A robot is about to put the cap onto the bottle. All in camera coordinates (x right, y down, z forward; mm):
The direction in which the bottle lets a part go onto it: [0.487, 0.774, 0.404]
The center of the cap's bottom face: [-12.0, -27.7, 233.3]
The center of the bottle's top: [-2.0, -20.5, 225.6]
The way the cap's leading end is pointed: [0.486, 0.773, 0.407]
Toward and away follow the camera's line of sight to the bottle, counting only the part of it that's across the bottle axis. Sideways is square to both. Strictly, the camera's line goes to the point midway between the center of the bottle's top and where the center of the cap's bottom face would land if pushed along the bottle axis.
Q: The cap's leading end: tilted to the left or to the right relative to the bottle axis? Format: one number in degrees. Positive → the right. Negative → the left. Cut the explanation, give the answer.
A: 0
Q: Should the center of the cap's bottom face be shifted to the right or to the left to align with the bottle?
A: Right
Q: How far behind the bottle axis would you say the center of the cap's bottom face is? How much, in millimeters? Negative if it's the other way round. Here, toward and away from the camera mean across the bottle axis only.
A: 11.5
